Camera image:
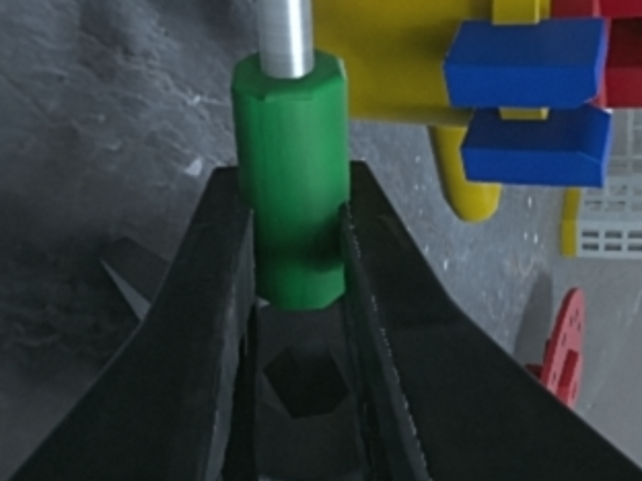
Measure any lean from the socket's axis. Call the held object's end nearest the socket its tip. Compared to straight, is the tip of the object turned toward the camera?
Yes
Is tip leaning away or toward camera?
toward
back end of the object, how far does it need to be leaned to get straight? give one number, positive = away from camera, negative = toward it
-4°
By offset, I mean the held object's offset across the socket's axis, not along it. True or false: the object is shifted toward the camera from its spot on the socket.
True
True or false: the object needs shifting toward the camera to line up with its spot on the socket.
False
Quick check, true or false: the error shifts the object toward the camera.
True
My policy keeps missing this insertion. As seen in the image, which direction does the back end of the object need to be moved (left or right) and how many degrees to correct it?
Left, 14 degrees
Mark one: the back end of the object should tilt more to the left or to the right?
left
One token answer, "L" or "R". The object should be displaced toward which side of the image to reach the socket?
L
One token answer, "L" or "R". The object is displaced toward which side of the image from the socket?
R
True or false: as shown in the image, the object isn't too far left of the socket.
True
